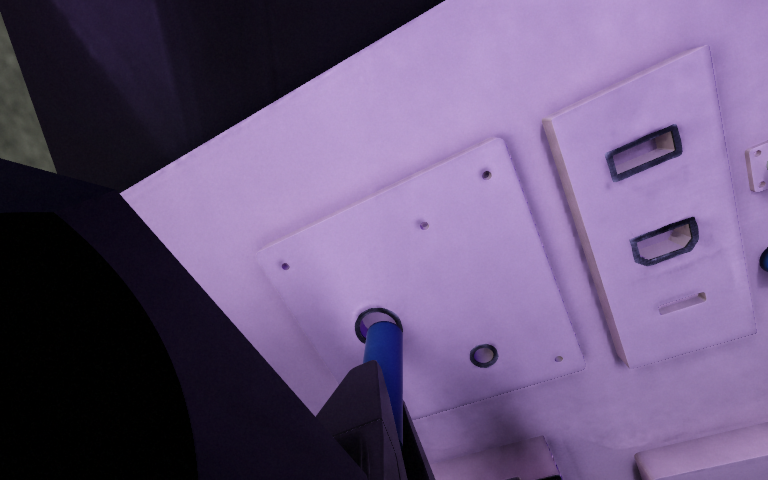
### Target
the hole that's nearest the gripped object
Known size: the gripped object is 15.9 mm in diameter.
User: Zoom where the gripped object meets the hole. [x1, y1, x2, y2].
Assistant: [340, 290, 440, 390]
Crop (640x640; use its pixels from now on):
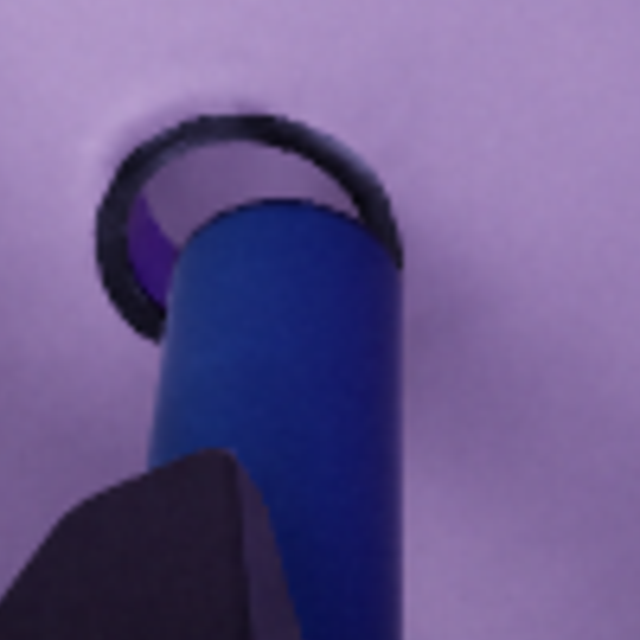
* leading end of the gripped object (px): [287, 283]
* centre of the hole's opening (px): [245, 247]
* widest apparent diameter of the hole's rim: 241 px
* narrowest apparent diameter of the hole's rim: 204 px
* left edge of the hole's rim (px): [124, 228]
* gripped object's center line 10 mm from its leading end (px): [279, 392]
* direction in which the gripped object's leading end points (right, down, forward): [0.05, -0.44, 0.90]
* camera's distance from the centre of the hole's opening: 15.2 cm
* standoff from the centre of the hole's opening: 3.5 mm
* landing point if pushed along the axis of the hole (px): [291, 253]
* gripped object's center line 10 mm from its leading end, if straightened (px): [275, 379]
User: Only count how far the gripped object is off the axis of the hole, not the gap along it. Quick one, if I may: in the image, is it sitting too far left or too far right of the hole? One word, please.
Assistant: right
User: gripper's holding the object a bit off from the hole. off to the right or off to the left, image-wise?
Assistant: to the right
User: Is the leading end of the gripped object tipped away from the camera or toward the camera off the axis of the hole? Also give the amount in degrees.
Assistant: toward, 6°
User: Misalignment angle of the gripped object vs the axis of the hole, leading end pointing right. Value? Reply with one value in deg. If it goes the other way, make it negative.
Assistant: -2
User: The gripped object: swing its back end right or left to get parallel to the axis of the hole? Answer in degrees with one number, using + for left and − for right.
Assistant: 2
